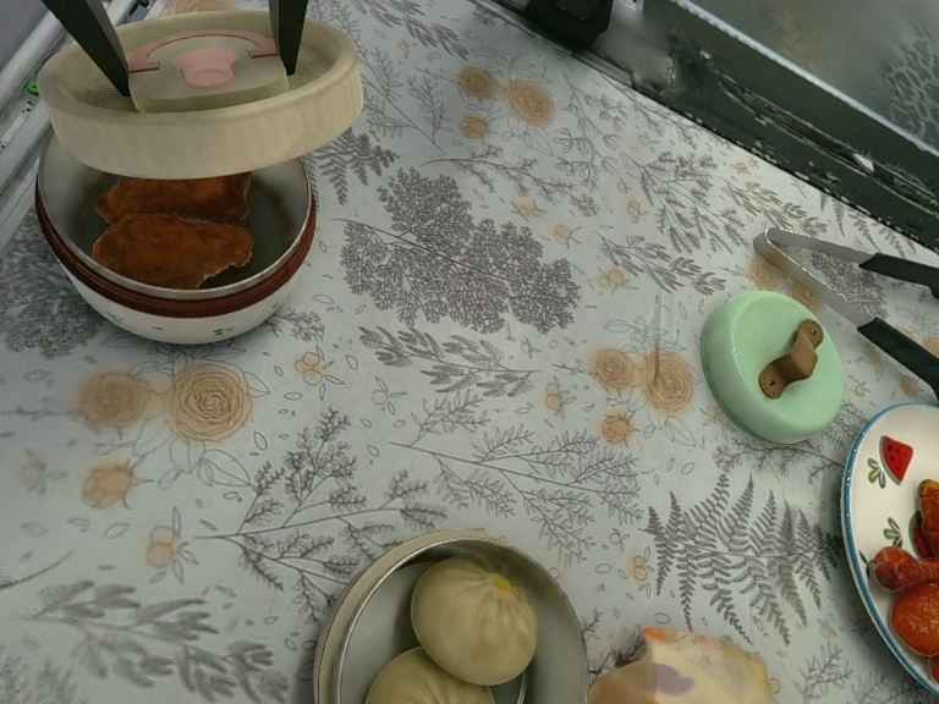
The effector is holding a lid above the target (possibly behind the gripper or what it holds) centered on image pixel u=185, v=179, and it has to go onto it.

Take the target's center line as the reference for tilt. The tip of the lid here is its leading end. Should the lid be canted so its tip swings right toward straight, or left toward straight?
Left
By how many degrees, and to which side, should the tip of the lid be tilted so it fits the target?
14° to the left
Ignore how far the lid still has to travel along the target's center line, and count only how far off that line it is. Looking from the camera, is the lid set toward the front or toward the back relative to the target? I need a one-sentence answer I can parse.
It is set toward the back.
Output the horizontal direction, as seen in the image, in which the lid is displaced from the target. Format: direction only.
right
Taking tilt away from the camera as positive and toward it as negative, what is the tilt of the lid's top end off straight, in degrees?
+29°
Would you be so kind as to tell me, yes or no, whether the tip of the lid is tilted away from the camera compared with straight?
No
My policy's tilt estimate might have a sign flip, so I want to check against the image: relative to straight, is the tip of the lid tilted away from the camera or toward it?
The tip is tilted toward the camera.
